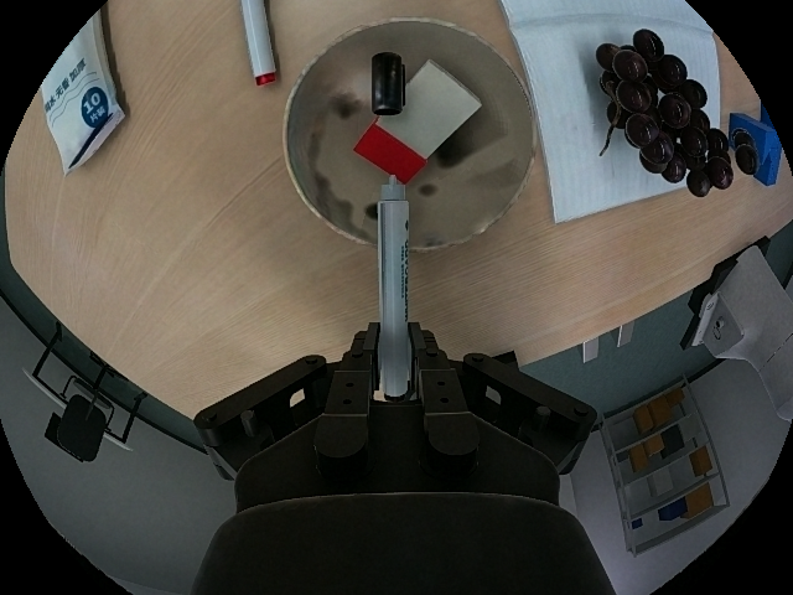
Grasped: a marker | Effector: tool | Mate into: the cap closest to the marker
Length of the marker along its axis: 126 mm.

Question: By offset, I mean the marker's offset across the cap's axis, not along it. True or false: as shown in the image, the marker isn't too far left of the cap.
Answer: True

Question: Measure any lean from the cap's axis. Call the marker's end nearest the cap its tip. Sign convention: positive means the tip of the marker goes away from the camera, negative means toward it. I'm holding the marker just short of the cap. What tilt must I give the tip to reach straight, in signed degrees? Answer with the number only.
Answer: -4.2

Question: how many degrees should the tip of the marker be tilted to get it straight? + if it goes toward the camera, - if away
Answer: +4.2°
